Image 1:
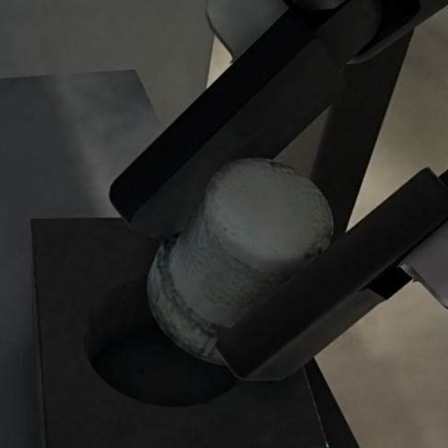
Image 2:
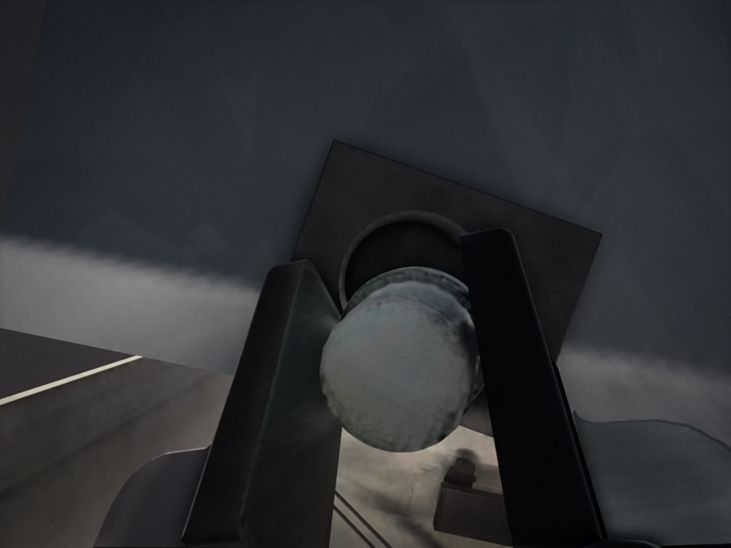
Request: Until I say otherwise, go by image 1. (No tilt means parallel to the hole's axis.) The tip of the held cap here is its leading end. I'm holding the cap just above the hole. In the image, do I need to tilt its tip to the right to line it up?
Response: Yes

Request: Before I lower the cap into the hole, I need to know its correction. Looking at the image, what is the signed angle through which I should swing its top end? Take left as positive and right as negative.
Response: 10.3°

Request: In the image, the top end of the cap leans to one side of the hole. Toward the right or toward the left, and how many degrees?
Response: Toward the right, 10.3°

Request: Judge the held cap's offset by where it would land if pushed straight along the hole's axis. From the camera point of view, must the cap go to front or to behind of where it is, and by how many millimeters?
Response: To front, 5.8 mm

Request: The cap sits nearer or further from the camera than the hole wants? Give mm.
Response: Further, 5.8 mm.

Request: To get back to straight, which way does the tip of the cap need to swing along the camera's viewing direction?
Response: Toward the camera

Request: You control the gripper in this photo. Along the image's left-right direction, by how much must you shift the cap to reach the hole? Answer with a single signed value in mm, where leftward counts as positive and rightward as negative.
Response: +7.4 mm
